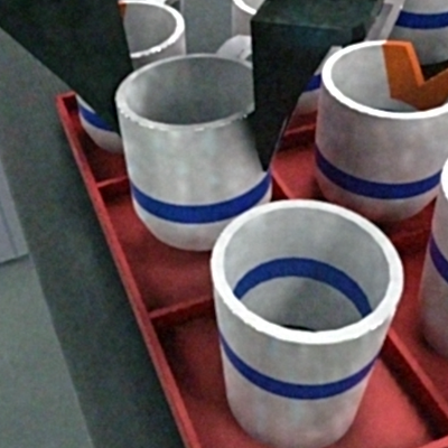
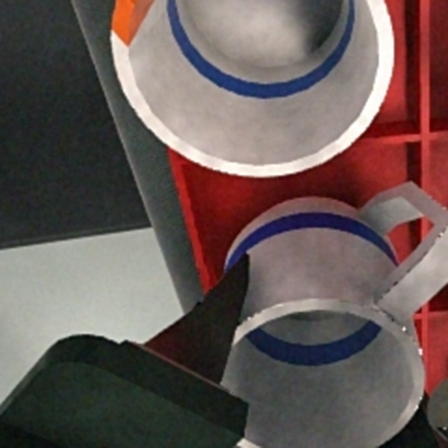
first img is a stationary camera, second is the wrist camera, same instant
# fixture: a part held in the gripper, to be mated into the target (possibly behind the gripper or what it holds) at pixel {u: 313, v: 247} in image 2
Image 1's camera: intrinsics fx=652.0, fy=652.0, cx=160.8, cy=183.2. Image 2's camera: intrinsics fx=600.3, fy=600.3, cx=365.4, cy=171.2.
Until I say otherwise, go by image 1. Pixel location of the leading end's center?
(203,210)
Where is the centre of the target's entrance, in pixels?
(204,218)
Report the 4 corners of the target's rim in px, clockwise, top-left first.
(96,187), (249,144), (330,254), (147,313)
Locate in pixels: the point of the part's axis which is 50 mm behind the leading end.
(193,107)
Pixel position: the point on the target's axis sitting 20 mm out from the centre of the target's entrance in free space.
(203,183)
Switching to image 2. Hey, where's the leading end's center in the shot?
(312,259)
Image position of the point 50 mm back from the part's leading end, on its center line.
(315,365)
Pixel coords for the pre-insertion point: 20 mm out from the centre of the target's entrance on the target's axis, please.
(316,286)
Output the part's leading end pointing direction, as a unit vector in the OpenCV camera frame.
[-0.10, -0.43, 0.90]
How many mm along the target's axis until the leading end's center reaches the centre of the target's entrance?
5.4 mm
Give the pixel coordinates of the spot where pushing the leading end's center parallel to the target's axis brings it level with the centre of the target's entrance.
(311,249)
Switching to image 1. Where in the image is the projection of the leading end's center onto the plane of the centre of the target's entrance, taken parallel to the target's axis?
(203,220)
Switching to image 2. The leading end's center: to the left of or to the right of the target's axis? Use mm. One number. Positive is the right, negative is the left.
-0.8
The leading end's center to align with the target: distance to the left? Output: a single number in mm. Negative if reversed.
-0.8
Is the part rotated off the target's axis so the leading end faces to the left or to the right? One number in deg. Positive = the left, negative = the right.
-1
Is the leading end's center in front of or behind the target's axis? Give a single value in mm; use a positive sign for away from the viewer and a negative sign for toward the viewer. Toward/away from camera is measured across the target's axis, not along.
0.8
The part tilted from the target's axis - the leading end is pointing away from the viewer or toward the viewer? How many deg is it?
Away, 5°
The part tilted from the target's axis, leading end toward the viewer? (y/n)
No
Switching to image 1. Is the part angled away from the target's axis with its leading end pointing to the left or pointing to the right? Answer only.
Right
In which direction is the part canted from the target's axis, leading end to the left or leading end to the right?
Right
